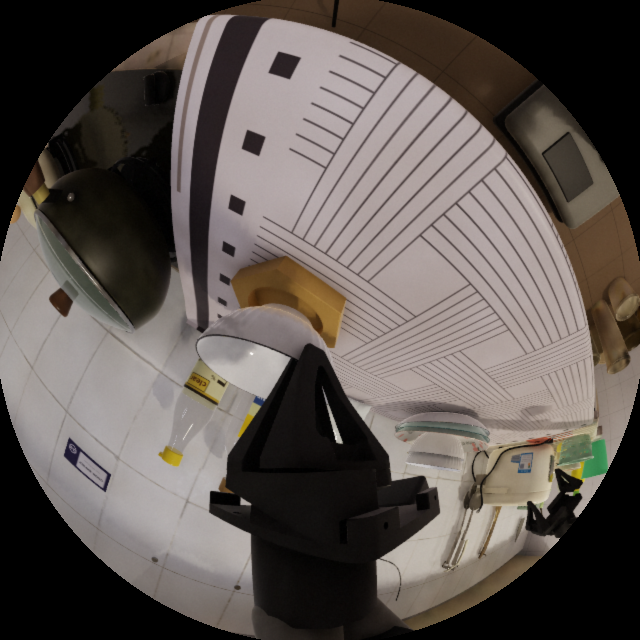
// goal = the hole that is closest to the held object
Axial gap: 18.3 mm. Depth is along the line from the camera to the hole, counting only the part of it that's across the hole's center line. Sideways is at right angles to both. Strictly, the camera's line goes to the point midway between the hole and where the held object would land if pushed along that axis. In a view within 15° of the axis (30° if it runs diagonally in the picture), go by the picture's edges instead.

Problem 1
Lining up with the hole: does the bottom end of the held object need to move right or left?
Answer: Left
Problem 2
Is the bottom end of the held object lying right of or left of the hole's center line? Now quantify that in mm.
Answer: Right, 3 mm
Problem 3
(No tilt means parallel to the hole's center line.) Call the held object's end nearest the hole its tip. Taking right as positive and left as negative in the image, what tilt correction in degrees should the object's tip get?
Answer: 4°
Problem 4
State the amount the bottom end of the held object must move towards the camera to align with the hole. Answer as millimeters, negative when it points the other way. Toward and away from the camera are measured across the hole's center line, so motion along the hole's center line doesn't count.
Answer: -20
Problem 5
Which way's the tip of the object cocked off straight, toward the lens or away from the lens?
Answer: Away
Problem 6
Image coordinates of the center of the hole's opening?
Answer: (283, 316)
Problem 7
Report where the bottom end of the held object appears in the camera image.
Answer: (283, 324)
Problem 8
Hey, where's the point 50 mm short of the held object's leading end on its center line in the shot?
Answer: (264, 373)
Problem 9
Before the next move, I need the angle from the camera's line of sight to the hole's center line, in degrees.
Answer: 61 deg
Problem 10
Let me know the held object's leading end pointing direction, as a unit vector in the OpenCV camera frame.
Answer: [0.22, -0.76, 0.60]
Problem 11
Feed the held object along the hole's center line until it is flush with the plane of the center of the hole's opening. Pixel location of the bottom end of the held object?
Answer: (291, 309)
